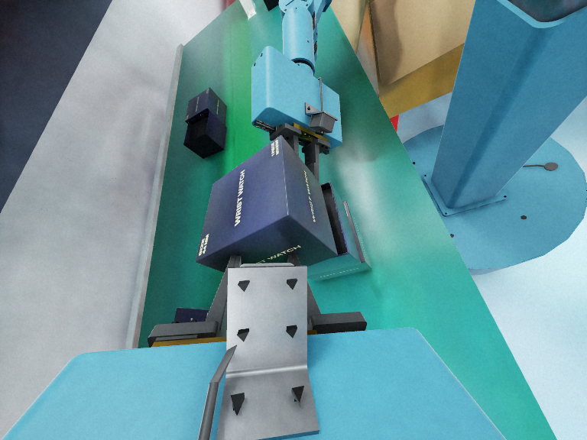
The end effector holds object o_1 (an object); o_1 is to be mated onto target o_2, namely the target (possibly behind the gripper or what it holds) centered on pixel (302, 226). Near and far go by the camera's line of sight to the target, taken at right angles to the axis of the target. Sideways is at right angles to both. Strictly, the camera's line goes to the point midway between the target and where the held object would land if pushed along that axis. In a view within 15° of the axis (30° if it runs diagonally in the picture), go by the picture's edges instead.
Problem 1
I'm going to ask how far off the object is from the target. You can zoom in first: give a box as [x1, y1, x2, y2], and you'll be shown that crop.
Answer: [210, 140, 410, 340]
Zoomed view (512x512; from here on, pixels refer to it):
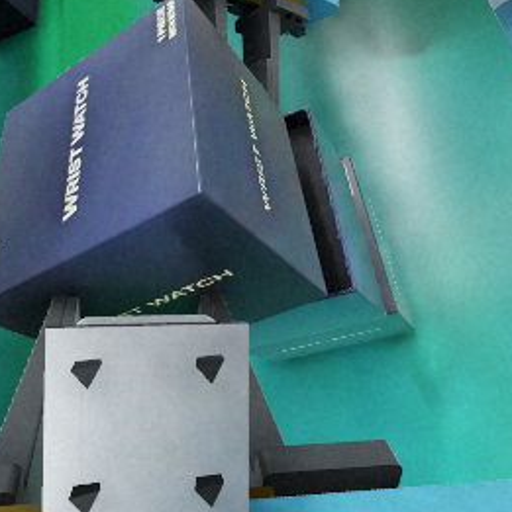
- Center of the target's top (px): (236, 220)
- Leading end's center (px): (205, 235)
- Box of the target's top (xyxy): [144, 103, 358, 340]
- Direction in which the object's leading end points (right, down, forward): [0.56, 0.46, 0.68]
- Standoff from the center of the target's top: 15.3 mm
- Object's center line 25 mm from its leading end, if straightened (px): (175, 217)
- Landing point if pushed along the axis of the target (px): (220, 244)
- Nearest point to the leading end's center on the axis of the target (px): (221, 209)
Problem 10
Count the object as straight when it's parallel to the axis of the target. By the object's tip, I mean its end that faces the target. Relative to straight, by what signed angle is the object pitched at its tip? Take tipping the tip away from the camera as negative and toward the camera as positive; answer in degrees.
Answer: +14°
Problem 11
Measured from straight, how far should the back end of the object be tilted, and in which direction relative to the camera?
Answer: 14°, toward the camera
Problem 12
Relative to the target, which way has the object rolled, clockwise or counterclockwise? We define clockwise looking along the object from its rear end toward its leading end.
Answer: Counterclockwise
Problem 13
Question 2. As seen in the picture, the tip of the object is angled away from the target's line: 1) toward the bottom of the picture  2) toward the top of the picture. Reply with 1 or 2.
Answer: 1
